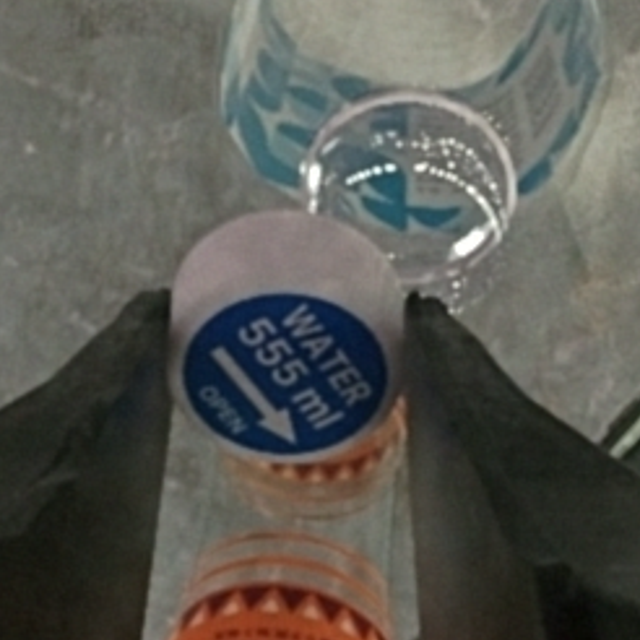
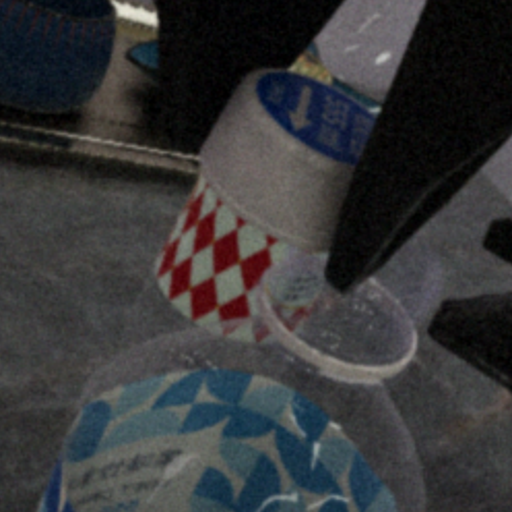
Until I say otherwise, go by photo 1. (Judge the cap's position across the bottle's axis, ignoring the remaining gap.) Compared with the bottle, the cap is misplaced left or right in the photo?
Left

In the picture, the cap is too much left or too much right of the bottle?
Too much left

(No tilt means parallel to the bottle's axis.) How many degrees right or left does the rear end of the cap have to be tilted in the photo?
5° left.

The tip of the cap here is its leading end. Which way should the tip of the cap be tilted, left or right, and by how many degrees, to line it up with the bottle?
Right, 5 degrees

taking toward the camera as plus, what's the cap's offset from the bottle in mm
-10 mm

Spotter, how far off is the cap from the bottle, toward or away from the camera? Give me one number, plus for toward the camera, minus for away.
-10 mm

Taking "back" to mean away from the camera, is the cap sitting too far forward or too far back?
too far back
